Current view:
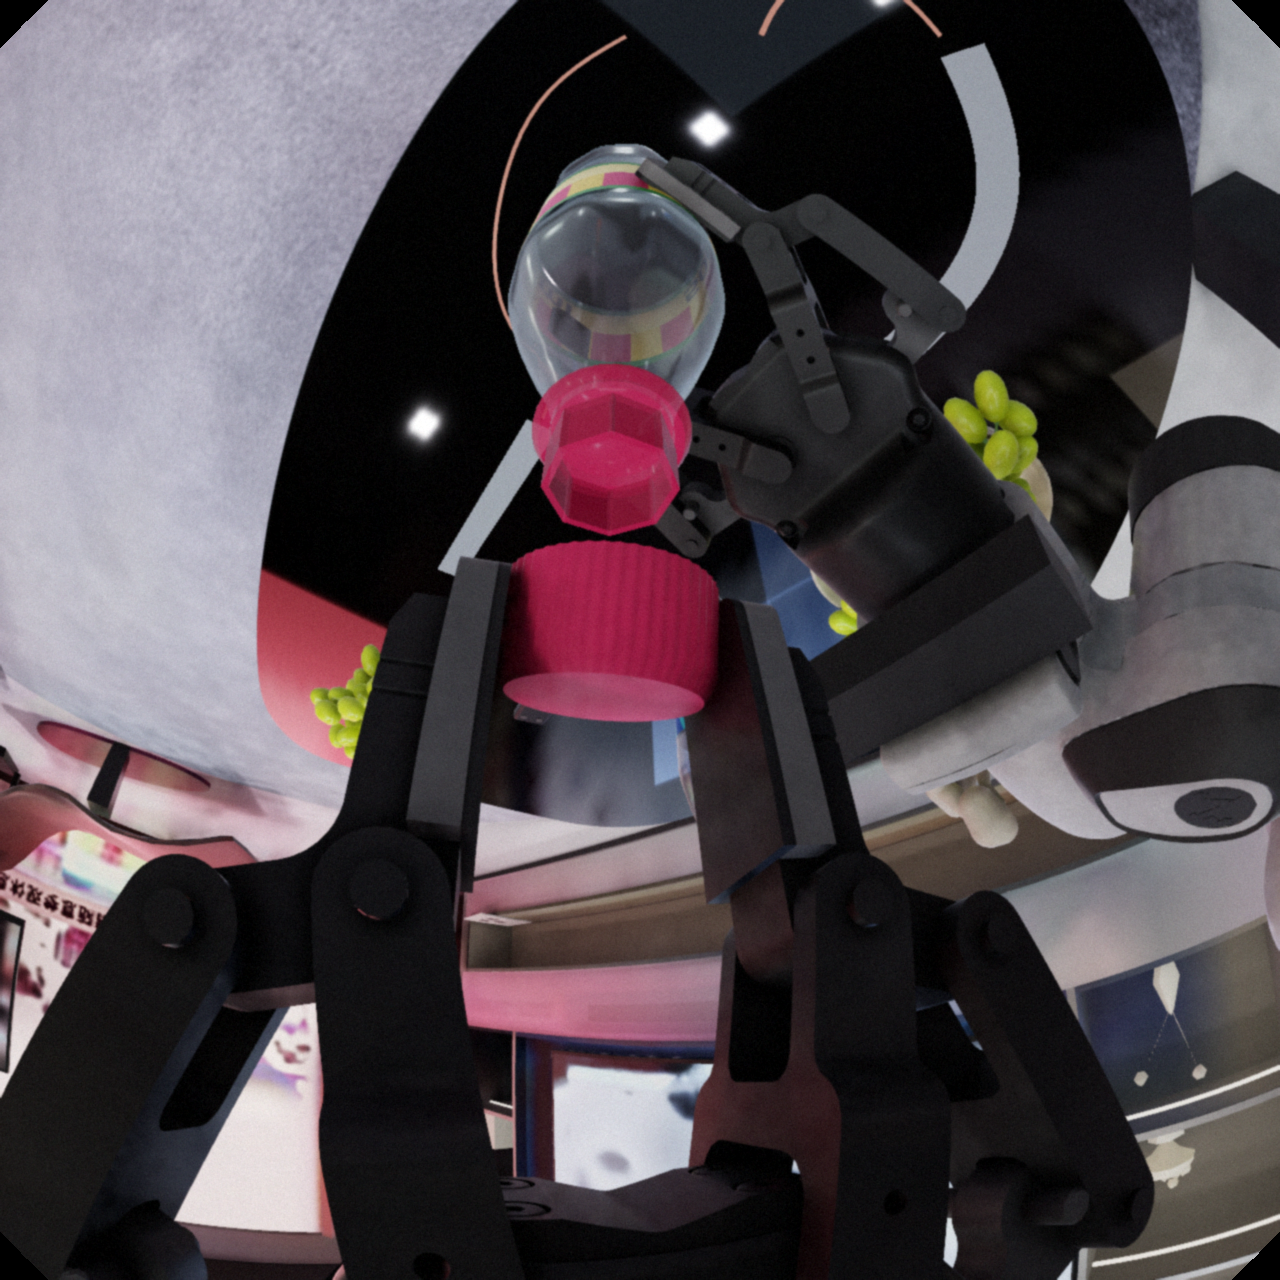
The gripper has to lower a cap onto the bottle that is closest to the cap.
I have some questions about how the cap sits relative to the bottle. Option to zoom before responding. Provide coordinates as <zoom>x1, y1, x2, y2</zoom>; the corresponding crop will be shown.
<zoom>290, 260, 760, 730</zoom>
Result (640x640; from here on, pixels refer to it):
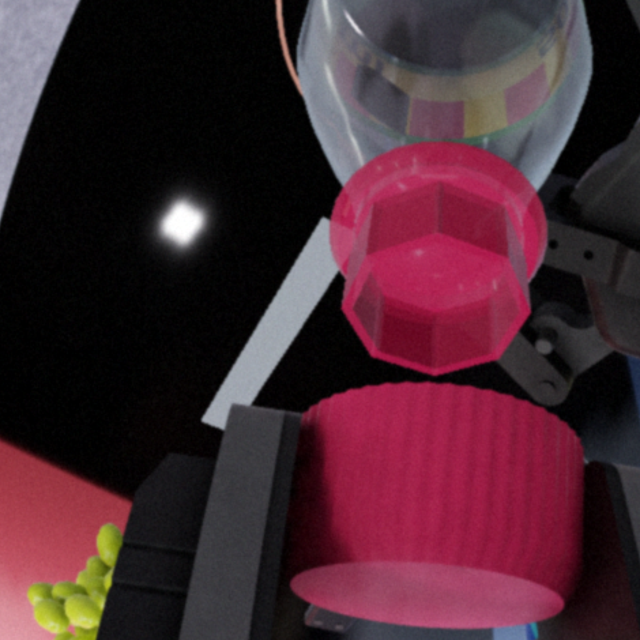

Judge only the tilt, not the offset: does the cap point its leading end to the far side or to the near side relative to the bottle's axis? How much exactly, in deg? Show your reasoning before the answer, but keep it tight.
If it were straight, the cap would be seen about 50° from end-on
It's seen about 66° from end-on
Its rear end leans 66 - 50 = 16° to the far side, so its leading end points to the near side
So: near side, 16 deg

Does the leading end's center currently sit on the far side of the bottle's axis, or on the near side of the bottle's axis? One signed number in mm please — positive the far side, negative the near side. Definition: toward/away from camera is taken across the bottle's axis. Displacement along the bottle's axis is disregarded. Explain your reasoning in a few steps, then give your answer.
Leading end at (438, 451), bottle at (436, 309)
Gap along the axis ≈ 28.2 mm
Pushed straight on, it lands at (439, 282)
Its miss has a component of 27.4 px to the near side
Scale that way ≈ 5.86 px/mm
Offset = 27.4 / 5.86 = 4.7 mm
So: -4.7

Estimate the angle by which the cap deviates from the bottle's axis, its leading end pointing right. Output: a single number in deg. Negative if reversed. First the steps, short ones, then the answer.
Leading end at (438, 451)
10 mm back along its center line: (431, 542)
If it were straight, that would be at (437, 530)
The difference has a component of 6.8 px left
At about 10.08 px/mm, that's 6.8 / 10.08 = 0.7 mm
Its rear end leans asin(0.7 / 10) = 4° that way, so its leading end points right
So: 4

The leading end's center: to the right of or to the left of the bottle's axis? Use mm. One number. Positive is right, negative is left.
0.3

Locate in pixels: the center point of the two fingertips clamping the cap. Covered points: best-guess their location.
(432, 542)

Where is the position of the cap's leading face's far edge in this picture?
(440, 501)

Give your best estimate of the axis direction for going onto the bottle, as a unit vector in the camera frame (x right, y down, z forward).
[-0.02, -0.82, 0.57]

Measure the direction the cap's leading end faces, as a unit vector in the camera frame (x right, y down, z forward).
[0.06, -0.94, 0.33]

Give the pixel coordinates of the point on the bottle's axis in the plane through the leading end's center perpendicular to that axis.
(434, 478)
